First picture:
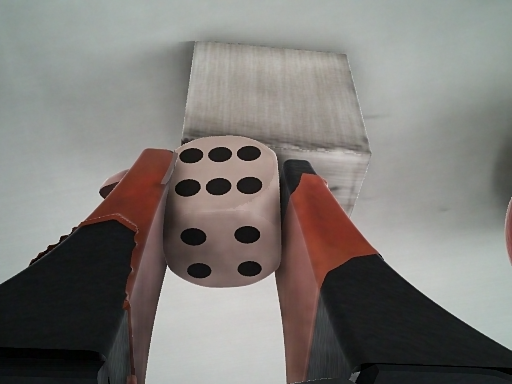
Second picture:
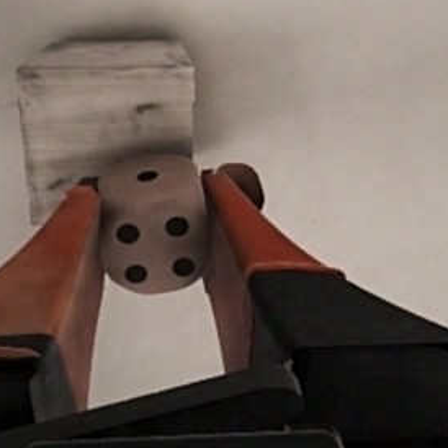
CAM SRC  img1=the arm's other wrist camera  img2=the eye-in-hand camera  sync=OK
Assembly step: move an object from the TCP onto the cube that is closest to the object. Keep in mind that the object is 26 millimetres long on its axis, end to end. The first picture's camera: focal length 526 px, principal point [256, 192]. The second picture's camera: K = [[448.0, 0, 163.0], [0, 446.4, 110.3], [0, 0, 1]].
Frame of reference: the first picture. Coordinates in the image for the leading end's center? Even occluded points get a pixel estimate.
[225, 175]

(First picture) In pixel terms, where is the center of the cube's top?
[267, 212]

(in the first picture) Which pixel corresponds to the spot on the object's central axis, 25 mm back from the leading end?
[222, 249]

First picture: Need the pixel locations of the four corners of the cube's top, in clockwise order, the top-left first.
[180, 140], [374, 154], [334, 269], [179, 260]

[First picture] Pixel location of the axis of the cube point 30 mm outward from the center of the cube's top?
[270, 305]

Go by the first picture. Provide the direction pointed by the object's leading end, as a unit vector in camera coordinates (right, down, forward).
[-0.02, -0.68, 0.73]

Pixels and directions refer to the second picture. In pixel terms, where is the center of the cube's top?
[108, 150]

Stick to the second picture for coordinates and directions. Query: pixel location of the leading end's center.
[153, 194]

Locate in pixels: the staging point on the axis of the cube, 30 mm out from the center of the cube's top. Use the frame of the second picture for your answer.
[99, 201]

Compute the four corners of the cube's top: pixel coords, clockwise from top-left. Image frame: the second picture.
[13, 67], [195, 65], [192, 222], [30, 227]

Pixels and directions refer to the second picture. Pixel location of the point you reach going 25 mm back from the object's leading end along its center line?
[156, 247]

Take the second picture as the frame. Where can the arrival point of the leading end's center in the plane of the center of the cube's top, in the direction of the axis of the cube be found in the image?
[153, 193]

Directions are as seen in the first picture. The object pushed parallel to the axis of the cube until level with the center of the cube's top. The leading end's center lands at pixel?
[225, 173]

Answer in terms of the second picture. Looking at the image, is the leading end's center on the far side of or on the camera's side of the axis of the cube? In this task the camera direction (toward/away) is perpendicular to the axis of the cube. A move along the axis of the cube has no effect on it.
far side

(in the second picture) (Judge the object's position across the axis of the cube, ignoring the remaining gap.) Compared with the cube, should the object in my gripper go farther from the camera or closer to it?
It should go closer to the camera.

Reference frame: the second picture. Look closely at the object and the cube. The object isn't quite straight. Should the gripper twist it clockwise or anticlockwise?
clockwise

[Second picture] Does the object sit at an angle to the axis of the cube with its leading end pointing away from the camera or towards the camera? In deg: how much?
towards, 2°

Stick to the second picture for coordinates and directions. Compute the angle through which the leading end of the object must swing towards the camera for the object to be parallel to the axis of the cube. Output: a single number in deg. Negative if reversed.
-2

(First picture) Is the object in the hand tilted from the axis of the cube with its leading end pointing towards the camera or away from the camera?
away

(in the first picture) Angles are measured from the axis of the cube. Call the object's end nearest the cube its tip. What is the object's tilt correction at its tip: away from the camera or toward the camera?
The tip needs 2° toward the camera.

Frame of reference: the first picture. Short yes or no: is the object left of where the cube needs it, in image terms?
Yes

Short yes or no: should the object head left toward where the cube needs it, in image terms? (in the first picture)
No
